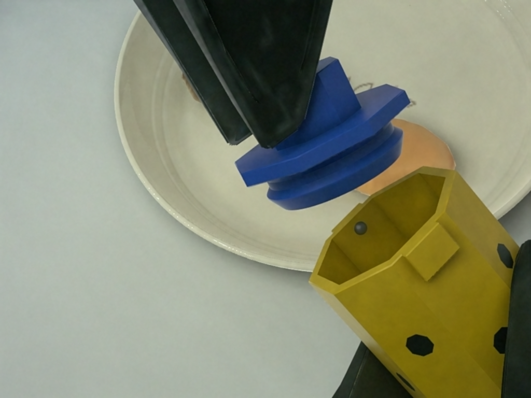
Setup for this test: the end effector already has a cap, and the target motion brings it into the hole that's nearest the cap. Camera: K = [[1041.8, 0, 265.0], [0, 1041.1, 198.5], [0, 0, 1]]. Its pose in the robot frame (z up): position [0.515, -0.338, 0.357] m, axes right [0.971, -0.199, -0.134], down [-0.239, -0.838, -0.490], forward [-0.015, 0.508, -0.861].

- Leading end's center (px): [341, 177]
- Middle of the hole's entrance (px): [379, 227]
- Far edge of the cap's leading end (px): [330, 166]
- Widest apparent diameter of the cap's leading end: 138 px
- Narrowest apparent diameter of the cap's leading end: 32 px
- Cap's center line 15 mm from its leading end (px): [316, 126]
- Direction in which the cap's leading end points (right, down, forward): [0.45, 0.87, 0.22]
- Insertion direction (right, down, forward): [0.64, 0.72, 0.27]
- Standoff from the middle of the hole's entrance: 17.6 mm
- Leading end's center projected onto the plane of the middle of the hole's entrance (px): [382, 225]
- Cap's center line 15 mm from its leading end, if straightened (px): [304, 135]

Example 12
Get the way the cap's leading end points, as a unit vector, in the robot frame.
[0.22, -0.70, -0.67]

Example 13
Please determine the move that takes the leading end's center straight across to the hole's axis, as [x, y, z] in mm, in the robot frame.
[-0.8, 0.2, -0.7]

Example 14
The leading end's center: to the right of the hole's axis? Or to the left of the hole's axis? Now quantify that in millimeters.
Right, 0.8 mm

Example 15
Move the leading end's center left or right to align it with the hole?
Left

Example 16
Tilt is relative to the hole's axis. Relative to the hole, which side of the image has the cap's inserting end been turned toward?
Left

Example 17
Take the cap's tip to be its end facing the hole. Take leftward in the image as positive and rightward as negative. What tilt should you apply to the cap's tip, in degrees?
-14°

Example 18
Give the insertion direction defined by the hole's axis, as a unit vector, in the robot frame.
[0.45, -0.59, -0.67]

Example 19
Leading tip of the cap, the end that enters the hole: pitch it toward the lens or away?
Away

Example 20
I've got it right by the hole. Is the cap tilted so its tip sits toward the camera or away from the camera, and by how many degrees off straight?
Tip toward the camera, 3°
